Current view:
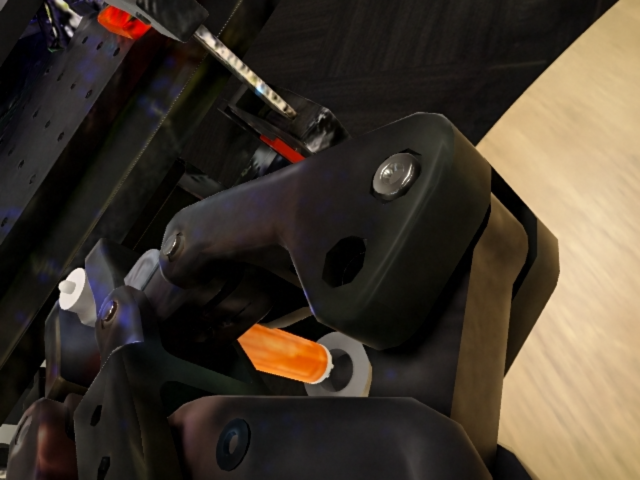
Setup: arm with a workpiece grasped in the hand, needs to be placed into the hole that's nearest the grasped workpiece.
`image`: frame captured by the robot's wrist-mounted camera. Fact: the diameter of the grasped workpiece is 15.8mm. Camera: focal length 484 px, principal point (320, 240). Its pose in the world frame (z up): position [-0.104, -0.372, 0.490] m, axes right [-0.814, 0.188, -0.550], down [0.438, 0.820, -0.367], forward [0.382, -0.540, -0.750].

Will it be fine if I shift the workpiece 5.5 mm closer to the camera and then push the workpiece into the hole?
Yes. It's already straight, so go ahead.
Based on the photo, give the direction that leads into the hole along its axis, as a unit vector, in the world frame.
[0.00, 0.00, -1.00]
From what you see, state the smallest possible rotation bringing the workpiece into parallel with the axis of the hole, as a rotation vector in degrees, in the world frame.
[-1, -2, 0]
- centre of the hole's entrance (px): (334, 369)
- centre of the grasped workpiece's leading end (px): (322, 365)
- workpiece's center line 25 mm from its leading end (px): (284, 353)
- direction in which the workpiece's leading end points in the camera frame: [0.58, 0.37, 0.73]
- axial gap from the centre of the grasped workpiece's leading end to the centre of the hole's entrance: 1.6 mm
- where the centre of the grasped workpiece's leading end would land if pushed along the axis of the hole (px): (324, 366)
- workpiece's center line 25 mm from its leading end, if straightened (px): (285, 354)
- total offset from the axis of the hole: 5.5 mm
